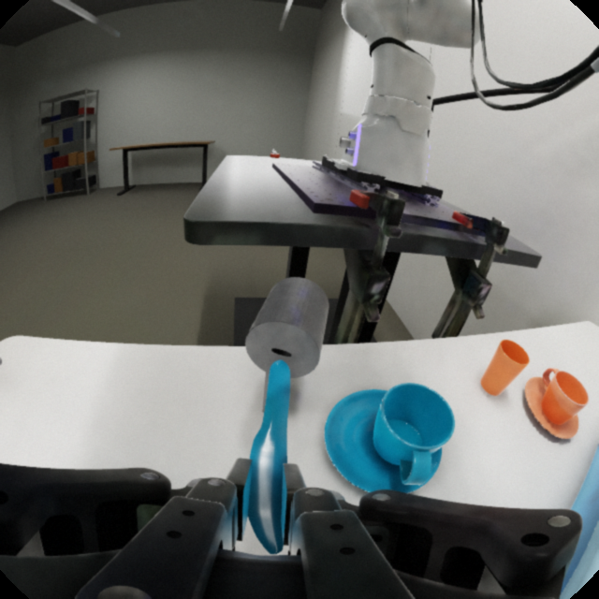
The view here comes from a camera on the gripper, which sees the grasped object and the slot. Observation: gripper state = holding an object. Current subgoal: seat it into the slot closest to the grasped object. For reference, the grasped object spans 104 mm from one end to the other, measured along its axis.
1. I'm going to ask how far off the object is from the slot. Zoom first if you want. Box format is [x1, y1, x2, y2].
[230, 320, 340, 430]
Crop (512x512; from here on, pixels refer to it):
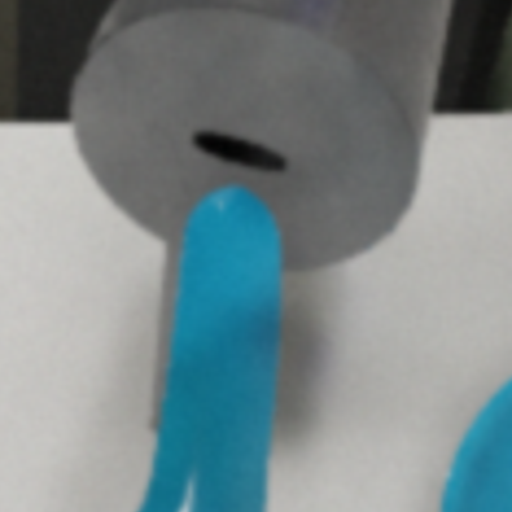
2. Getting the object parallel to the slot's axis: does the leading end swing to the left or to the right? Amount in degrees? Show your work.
Leading end at [236, 192]
30 mm back along its center line: [217, 386]
If it were straight, that would be at [173, 378]
The difference has a component of 44.6 px to the right
At about 9.26 px/mm, that's 44.6 / 9.26 = 4.8 mm
Its rear end leans asin(4.8 / 30) = 9° that way, so its leading end points to the left
=> right, 9 degrees
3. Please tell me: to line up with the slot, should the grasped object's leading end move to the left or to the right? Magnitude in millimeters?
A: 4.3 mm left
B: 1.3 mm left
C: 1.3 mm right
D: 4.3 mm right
B
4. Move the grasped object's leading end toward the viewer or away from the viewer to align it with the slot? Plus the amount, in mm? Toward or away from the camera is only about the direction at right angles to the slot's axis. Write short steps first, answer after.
Leading end at [236, 192], slot at [239, 151]
Gap along the axis ≈ 11.2 mm
Pushed straight in, it lands at [256, 133]
Its miss has a component of 22.9 px toward the viewer
Scale that way ≈ 5.4 px/mm
Offset = 22.9 / 5.4 = 4.2 mm
=> away, 4.2 mm
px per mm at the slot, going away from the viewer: 5.3
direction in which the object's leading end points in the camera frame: [0.02, -0.54, 0.84]
